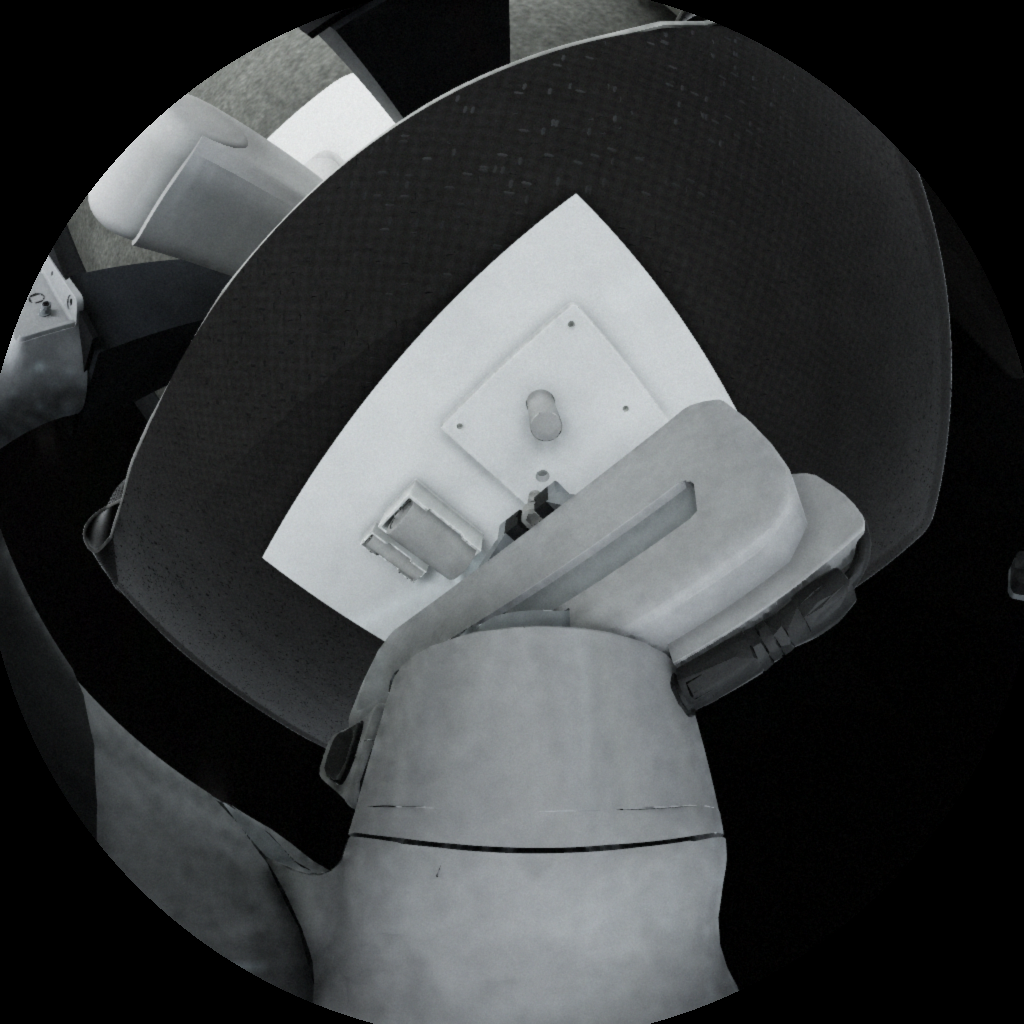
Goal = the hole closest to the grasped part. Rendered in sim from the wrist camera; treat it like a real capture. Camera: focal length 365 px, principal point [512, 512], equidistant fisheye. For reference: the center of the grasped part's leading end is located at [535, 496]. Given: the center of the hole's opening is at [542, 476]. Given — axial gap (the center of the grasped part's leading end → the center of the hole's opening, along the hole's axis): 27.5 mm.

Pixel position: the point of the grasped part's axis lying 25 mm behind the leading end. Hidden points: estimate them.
[533, 516]
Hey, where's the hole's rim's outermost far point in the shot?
[543, 482]
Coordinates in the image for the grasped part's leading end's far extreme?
[536, 502]
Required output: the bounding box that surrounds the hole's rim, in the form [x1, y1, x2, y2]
[535, 470, 549, 482]
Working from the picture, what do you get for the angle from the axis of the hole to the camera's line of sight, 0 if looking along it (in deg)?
28°
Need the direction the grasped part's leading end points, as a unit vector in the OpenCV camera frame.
[0.10, -0.46, 0.88]
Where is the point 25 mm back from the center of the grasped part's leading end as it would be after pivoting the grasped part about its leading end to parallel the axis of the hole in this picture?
[537, 520]
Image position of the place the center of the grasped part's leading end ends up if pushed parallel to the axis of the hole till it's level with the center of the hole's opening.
[533, 474]
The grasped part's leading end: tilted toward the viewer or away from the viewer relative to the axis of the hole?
away
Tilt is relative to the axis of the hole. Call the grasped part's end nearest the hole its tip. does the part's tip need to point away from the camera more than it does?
no
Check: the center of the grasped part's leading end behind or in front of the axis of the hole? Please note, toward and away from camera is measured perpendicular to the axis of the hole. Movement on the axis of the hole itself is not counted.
in front
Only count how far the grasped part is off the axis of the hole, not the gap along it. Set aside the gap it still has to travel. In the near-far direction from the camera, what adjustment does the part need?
Move it farther from the camera.
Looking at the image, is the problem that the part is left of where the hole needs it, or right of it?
It's left of it.
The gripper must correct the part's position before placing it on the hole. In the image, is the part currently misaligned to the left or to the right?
To the left
